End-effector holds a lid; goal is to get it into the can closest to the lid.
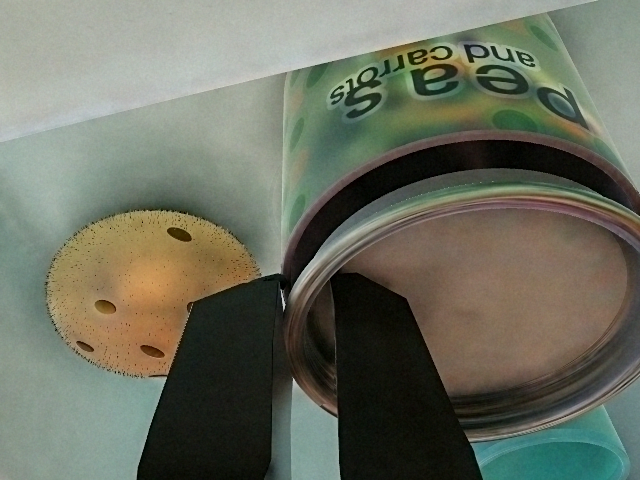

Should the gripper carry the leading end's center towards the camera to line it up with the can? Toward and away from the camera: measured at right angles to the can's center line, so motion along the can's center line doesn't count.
yes
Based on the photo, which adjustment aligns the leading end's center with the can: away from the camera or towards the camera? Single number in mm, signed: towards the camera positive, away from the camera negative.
4
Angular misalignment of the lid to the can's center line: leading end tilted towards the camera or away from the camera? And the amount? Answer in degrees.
1° away
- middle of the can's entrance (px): [462, 279]
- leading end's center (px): [468, 299]
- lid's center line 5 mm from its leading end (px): [473, 321]
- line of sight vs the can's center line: 49°
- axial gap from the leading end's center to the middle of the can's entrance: 2 mm
